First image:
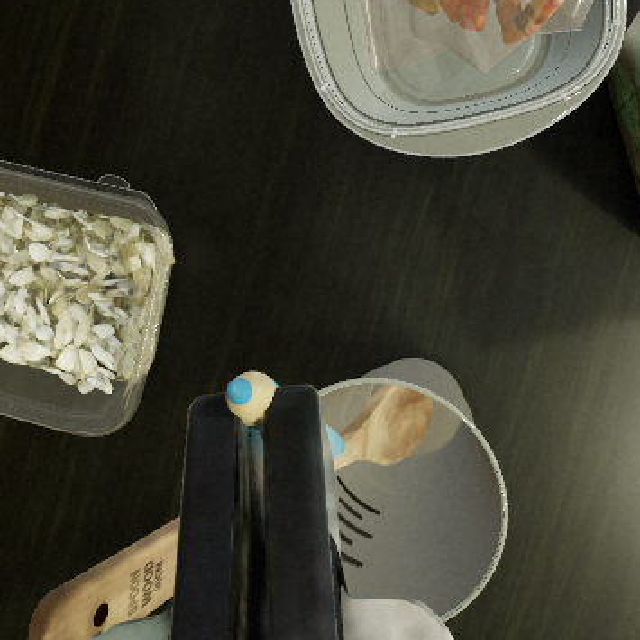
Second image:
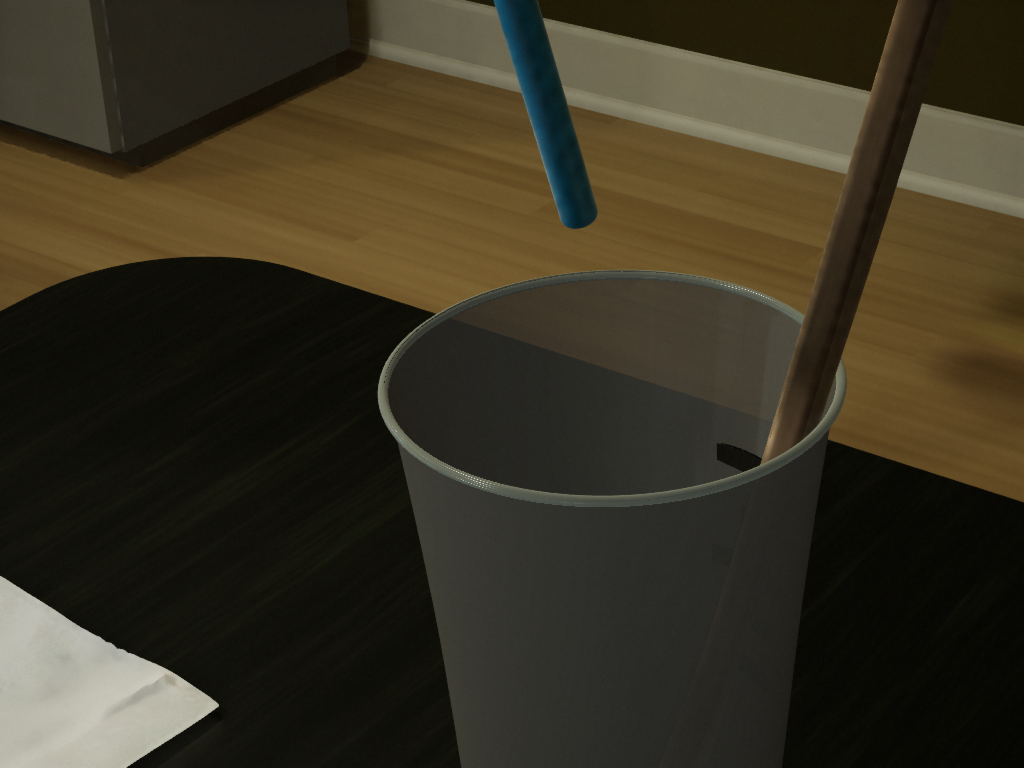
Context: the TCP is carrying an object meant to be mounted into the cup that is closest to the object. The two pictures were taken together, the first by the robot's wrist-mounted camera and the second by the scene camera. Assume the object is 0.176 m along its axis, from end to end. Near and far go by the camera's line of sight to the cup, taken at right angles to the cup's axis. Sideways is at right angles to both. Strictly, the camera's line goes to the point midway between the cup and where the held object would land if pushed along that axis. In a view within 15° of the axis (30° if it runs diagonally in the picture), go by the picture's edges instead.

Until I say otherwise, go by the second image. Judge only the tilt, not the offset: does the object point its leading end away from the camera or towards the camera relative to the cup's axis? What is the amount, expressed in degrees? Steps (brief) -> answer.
If it were straight, the object would be seen about 65° from end-on
It's seen about 51° from end-on
Its tail end leans 65 - 51 = 14° towards the camera, so its leading end points away from the camera
Answer: away, 14 deg

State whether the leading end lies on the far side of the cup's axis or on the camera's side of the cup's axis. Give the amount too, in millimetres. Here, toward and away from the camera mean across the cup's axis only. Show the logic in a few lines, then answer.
The second image: leading end at [580, 218], cup at [610, 373]
The first image: leading end at [334, 445], cup at [378, 506]
Let g be the gap along the axis, d the offset away from the second image's camera, and s the offset to the right in the second image
s ≈ -5.1 mm
In the second image it looks 28.5 mm out along the axis: 0.87 g + 0.49 d = 28.5
In the first image it looks -19.6 mm across the axis (right is positive): 0.62 d - 0.78 s = -19.6
Solving: g = 54.2 mm, d = -38.0 mm
Answer: camera's side, 38.0 mm
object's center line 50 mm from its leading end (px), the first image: [321, 438]
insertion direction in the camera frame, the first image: [0.20, 0.02, 0.98]
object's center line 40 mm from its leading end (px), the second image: [528, 43]
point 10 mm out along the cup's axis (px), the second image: [609, 331]
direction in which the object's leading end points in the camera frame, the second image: [0.24, 0.70, 0.67]
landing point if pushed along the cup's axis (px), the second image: [588, 468]
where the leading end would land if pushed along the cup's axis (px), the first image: [359, 408]
